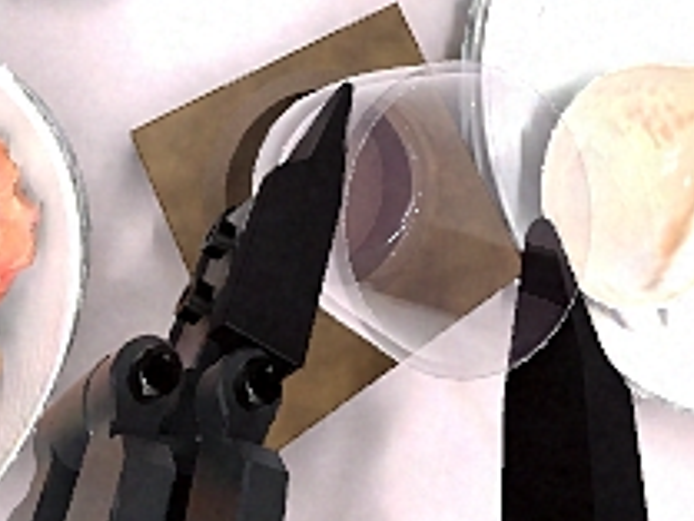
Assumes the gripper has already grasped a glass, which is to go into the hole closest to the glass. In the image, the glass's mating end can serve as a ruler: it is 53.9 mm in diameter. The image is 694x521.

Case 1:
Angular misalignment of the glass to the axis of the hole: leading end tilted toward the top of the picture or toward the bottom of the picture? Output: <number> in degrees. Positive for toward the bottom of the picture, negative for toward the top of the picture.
-1
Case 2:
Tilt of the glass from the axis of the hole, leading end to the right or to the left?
Left
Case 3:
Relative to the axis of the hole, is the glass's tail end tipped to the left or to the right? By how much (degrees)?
6 degrees right
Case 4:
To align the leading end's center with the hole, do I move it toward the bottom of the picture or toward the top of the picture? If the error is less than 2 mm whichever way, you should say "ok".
Down
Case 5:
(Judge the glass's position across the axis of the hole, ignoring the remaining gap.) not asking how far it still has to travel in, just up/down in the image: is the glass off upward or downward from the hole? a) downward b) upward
b
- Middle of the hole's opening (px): [322, 187]
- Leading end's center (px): [341, 181]
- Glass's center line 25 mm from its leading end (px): [379, 190]
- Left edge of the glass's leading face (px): [251, 184]
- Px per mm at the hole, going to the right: 3.4
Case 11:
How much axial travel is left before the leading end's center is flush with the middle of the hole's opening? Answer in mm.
Hard to tell when looking along the axis: probably 13 to 36 mm. A look from the side would help.
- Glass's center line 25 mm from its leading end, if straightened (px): [369, 188]
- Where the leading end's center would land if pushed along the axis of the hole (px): [323, 177]
